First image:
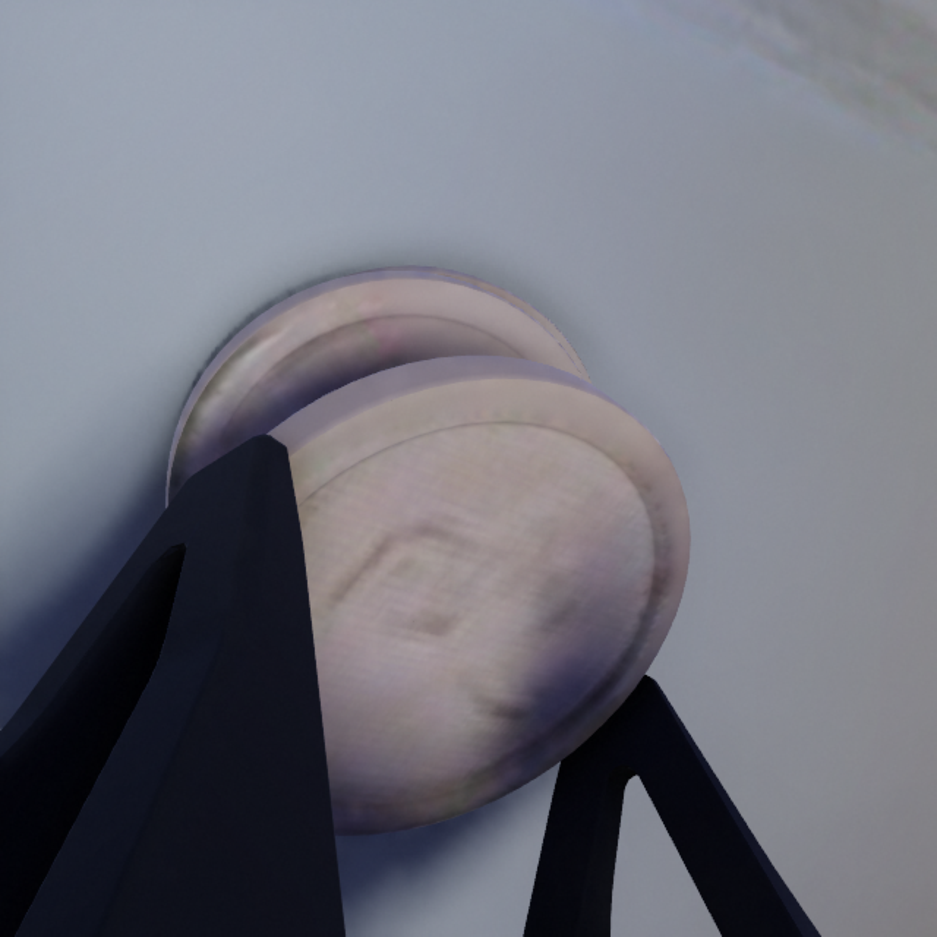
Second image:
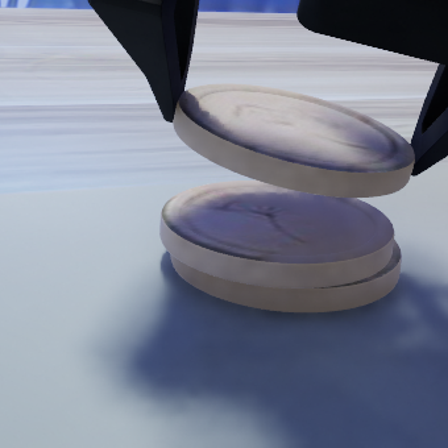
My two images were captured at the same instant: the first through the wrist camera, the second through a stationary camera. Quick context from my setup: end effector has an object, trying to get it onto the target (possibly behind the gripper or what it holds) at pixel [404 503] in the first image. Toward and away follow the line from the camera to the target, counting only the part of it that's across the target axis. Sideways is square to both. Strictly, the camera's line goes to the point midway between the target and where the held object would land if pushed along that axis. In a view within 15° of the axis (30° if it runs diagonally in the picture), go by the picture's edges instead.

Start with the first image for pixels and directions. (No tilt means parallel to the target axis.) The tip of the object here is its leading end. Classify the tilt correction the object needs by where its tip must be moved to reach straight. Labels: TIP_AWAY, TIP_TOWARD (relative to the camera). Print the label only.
TIP_AWAY
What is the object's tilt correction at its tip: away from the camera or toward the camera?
The tip needs 9° away from the camera.
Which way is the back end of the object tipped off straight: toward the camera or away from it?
The back end is tipped away from the camera.
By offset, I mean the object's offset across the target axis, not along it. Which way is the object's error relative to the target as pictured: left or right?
Left
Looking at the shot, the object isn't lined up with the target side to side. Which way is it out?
Left
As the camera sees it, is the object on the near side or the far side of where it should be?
the far side
